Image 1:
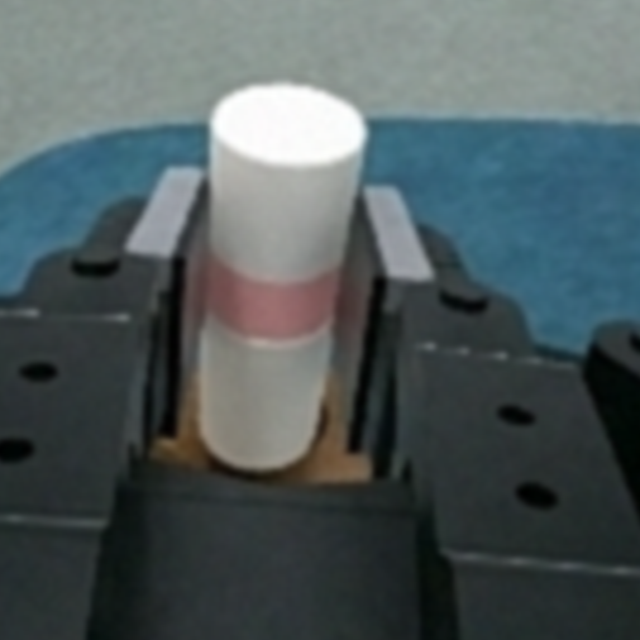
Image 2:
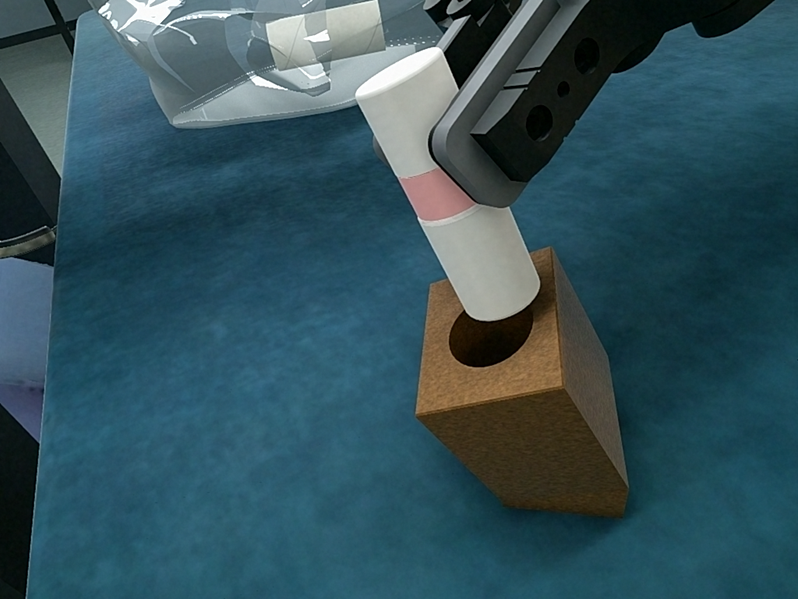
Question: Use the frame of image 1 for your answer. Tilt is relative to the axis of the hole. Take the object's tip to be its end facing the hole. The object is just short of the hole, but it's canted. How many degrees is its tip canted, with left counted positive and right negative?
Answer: +5.7°
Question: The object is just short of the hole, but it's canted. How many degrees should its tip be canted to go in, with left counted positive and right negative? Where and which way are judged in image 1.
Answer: -5.7°
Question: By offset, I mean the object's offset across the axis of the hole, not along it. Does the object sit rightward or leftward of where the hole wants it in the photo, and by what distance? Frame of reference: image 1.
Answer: Leftward, 1.1 mm
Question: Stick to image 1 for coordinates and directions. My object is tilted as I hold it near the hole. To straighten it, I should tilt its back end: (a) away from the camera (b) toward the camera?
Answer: a
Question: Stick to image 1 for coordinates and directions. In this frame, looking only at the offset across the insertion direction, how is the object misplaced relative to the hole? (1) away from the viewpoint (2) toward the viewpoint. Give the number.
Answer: 2
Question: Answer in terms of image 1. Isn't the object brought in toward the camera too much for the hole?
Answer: Yes
